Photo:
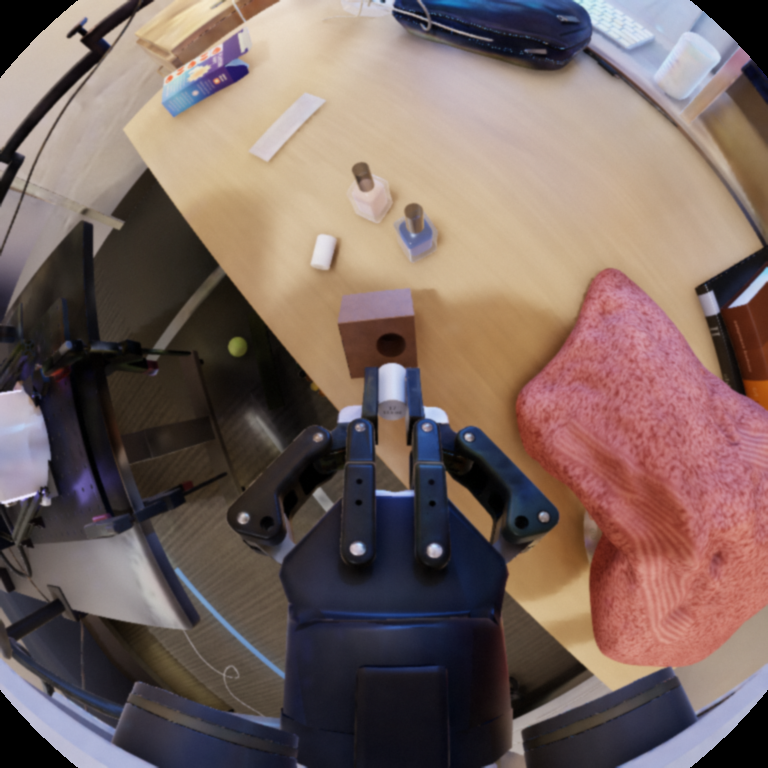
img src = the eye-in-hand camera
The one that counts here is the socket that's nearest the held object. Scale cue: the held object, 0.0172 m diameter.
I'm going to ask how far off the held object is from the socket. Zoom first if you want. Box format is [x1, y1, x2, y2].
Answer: [330, 310, 440, 420]
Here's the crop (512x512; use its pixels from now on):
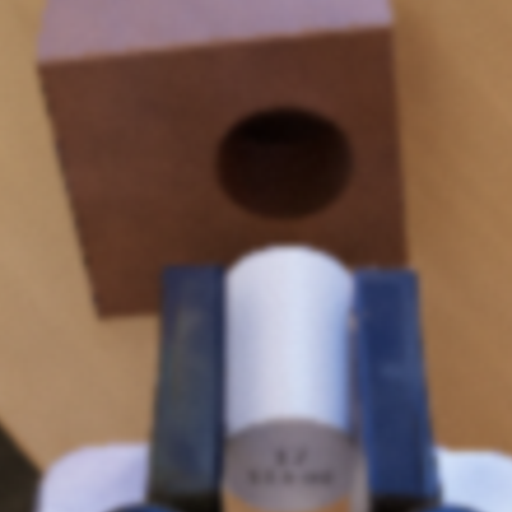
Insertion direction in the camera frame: [-0.01, -0.69, 0.72]
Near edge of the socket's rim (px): (282, 107)
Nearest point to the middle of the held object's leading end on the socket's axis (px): (288, 261)
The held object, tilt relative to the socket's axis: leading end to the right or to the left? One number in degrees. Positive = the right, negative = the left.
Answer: 1
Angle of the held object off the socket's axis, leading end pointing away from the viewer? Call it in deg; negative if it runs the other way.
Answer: -1
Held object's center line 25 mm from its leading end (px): (290, 452)
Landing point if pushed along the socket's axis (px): (284, 201)
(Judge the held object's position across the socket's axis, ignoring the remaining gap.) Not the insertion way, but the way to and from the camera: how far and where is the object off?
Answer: 6 mm too far from the camera
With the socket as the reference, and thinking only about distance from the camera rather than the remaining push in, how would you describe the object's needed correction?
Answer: Closer to the camera
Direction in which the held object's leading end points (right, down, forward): [0.01, -0.70, 0.71]
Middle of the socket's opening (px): (284, 164)
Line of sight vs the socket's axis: 37°
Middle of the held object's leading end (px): (288, 299)
